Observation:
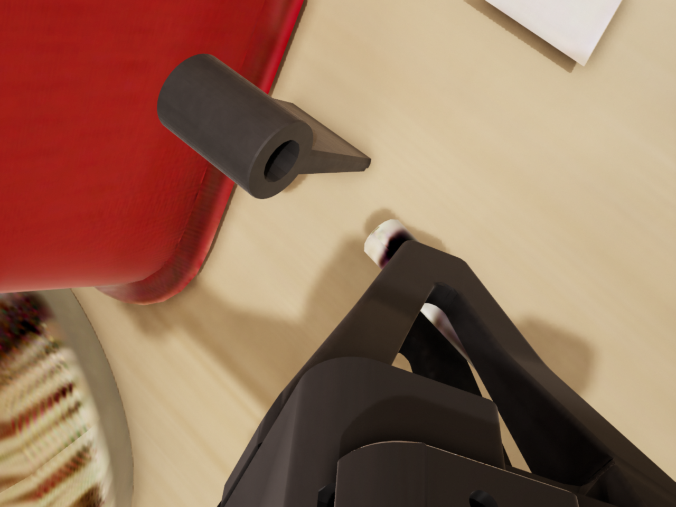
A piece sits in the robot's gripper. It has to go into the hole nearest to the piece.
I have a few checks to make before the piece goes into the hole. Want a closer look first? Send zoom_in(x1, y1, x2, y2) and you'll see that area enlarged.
zoom_in(190, 100, 440, 350)
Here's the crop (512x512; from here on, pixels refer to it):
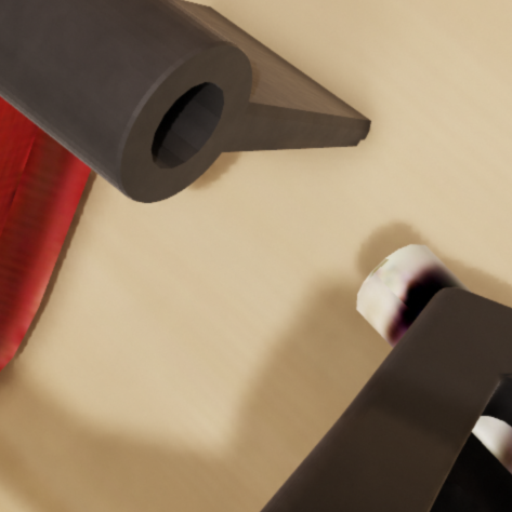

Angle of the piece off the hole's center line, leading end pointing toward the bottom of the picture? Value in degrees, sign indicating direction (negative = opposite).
-8

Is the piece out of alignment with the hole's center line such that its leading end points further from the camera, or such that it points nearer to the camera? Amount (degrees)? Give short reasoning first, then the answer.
Leading end at (384, 270)
10 mm back along its center line: (444, 332)
If it were straight, that would be at (454, 323)
The difference has a component of 1.2 px nearer to the camera
At about 2.72 px/mm, that's 1.2 / 2.72 = 0.4 mm
Its rear end leans asin(0.4 / 10) = 2° that way, so its leading end points further from the camera
=> further, 2°

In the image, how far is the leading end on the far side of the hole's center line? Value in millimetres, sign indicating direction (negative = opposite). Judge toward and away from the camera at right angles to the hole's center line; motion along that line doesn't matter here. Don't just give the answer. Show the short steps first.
Leading end at (384, 270), hole at (188, 126)
Gap along the axis ≈ 31.4 mm
Pushed straight in, it lands at (183, 119)
Its miss has a component of 8.3 px nearer to the camera
Scale that way ≈ 4.2 px/mm
Offset = 8.3 / 4.2 = 2.0 mm
=> -2.0

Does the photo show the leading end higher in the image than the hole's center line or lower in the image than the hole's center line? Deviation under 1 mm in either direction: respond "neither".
neither
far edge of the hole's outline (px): (207, 140)
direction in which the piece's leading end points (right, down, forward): [-0.62, -0.68, 0.39]
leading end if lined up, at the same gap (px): (387, 276)
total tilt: 9°
